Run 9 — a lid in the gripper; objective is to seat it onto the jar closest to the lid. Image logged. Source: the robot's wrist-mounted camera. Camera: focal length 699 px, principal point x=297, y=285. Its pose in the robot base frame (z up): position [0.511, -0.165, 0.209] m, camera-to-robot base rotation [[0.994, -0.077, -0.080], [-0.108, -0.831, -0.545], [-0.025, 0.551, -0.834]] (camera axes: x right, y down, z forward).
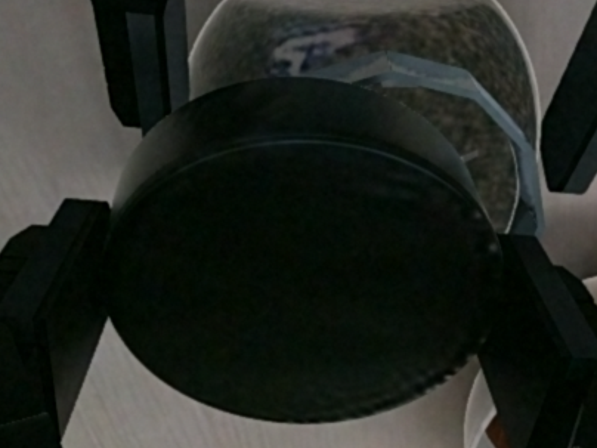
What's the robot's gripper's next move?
Tilt the lid's back end 10 degrees towards the camera, pivoting on its leading end. Shift the lid 17.3 mm right and 2.5 mm away from the camera. Then guide it straight on.
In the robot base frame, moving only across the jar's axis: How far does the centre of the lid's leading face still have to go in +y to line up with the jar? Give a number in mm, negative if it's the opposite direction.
-2.8
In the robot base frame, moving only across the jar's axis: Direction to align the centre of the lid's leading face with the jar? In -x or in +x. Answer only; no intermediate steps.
+x
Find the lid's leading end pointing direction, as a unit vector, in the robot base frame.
[0.01, 0.17, -0.99]
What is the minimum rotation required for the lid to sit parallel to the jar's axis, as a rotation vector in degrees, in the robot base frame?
[-10, 1, 0]
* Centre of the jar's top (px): x=386, y=229
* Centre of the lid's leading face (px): x=295, y=244
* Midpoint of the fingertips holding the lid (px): x=298, y=262
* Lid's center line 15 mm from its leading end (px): x=294, y=300
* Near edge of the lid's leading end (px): x=275, y=75
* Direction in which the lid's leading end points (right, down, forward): [0.02, -0.68, 0.73]
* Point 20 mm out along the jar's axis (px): x=395, y=285
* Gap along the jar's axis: 7.8 mm
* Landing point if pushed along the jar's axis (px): x=296, y=224
